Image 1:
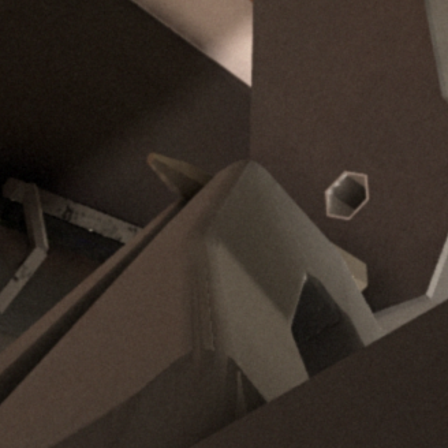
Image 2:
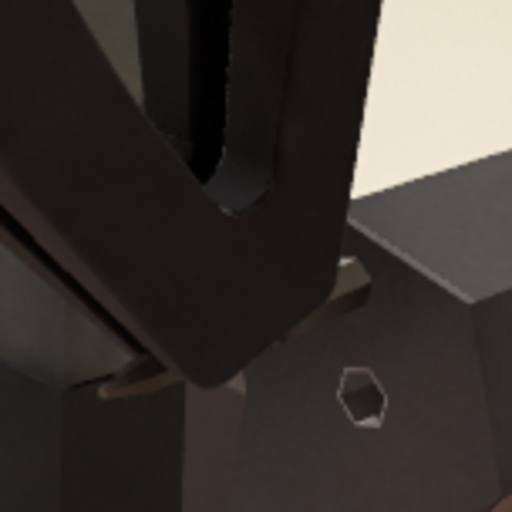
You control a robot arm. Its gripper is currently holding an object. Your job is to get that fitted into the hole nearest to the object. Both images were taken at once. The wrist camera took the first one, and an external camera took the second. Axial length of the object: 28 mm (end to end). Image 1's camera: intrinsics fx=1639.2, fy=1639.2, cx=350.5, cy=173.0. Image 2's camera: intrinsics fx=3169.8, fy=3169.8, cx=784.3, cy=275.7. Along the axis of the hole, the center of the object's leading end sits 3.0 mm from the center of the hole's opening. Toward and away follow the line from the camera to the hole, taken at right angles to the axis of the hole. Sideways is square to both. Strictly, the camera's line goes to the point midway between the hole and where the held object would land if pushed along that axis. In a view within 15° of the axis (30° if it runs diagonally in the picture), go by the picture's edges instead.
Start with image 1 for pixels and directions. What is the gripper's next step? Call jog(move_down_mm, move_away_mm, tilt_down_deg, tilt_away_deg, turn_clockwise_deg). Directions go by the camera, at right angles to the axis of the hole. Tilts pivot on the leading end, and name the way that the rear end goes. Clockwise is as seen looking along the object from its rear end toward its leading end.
jog(-6.9, 9.3, 0, -4, 0)
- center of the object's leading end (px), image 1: (350, 281)
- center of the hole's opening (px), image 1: (346, 195)
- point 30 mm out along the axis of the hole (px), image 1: (153, 65)
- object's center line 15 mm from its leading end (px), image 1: (249, 219)
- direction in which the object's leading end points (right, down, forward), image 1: [0.60, 0.42, 0.68]
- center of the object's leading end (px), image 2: (352, 281)
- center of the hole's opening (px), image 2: (362, 397)
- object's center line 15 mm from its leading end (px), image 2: (224, 339)
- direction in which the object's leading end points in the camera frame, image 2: [0.56, -0.30, 0.77]
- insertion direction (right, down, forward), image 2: [0.58, -0.24, 0.78]
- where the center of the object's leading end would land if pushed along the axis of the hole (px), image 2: (378, 272)
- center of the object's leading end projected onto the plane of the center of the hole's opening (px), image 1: (368, 292)
